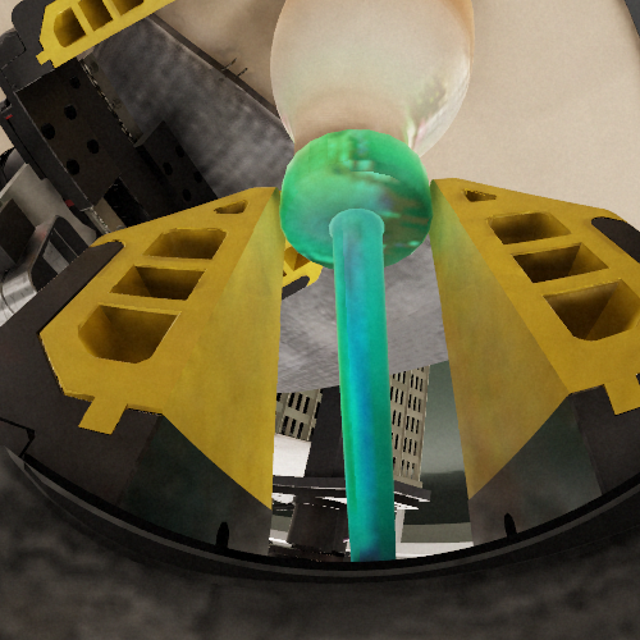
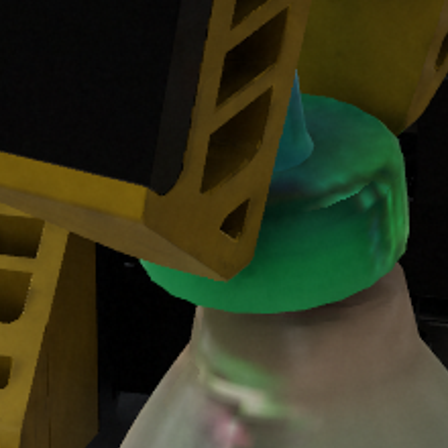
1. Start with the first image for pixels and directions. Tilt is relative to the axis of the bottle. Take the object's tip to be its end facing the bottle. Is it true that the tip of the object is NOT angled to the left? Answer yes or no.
no
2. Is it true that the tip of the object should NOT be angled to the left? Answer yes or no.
yes
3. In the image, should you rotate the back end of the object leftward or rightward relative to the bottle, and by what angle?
Leftward, 8°
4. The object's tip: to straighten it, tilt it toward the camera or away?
Toward, by 6°.
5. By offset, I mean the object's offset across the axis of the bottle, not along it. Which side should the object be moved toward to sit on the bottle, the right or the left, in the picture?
left
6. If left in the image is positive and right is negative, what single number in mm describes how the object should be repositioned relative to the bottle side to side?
+3 mm
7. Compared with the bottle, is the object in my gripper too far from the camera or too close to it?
It's too far from the camera.
